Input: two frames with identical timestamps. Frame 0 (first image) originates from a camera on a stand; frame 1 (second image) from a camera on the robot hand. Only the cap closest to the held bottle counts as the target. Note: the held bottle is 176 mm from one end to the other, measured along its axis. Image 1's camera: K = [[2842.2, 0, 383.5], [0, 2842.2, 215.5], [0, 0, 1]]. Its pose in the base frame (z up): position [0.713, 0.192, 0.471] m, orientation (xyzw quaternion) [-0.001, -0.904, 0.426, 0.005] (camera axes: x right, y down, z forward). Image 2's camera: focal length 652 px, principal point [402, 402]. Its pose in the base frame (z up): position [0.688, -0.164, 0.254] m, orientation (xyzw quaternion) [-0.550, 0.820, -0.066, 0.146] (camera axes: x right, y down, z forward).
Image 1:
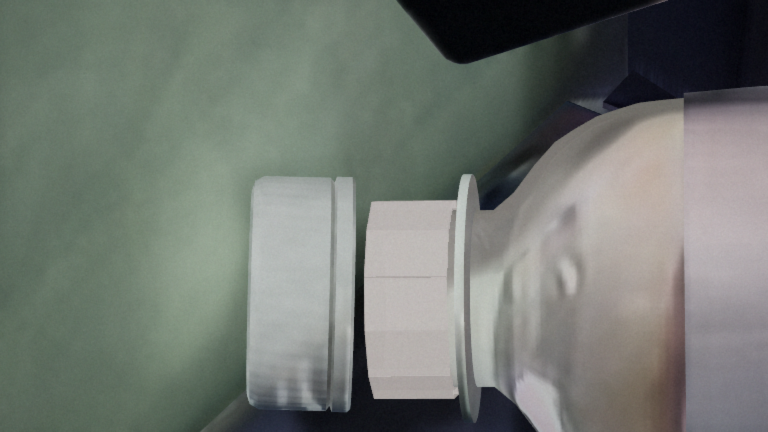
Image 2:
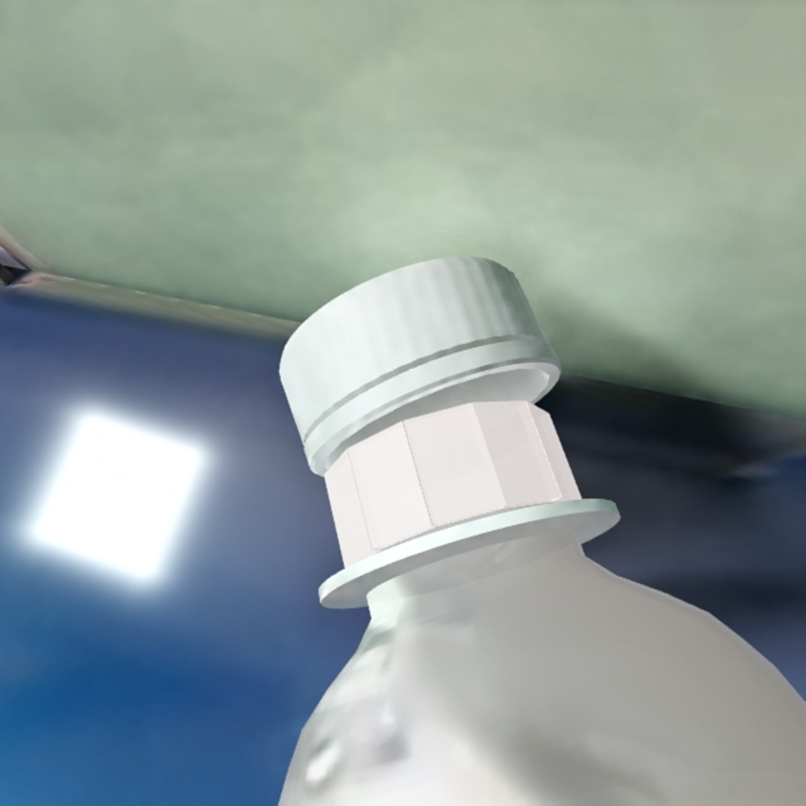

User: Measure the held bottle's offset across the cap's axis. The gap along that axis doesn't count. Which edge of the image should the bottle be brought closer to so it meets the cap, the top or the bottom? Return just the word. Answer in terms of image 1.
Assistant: top

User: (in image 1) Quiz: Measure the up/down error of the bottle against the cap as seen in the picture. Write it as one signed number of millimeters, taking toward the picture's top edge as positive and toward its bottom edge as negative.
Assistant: -0.8 mm

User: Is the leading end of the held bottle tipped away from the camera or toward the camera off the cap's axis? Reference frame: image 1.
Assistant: away

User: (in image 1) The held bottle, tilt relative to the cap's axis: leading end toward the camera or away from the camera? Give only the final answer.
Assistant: away

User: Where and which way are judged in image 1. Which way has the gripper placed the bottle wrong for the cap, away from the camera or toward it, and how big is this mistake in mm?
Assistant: Toward the camera, 1.5 mm.

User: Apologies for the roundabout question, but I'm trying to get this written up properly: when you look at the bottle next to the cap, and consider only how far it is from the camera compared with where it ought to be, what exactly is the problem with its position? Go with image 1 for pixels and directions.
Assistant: It's too close to the camera

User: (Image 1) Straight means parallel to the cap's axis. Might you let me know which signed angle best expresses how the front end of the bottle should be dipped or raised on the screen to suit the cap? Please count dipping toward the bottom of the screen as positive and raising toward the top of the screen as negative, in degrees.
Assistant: -1.7°

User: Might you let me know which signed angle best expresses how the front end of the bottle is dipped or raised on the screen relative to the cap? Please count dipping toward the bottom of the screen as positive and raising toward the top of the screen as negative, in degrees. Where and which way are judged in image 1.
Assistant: +1.7°
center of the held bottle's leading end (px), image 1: [375, 299]
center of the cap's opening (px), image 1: [352, 294]
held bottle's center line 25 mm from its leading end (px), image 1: [527, 298]
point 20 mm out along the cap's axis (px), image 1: [473, 296]
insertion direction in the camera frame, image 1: [-1.00, -0.02, -0.03]
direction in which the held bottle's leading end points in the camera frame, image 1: [-0.99, 0.01, 0.11]
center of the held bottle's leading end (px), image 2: [437, 453]
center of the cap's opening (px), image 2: [438, 425]
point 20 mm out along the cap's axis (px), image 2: [493, 557]
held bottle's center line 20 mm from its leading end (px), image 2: [479, 592]
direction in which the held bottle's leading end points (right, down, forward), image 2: [-0.26, -0.89, 0.39]
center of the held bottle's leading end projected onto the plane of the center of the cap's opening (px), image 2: [428, 429]
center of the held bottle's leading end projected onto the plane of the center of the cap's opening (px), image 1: [352, 298]

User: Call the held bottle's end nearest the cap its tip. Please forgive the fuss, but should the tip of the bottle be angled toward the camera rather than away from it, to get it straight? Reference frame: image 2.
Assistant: Yes

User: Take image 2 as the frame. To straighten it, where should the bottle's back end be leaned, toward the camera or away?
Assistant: It should be leaned away from the camera.

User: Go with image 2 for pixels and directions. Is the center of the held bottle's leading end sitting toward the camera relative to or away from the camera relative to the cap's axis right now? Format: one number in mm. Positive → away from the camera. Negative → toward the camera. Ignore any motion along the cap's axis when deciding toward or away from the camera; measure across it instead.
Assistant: -0.4
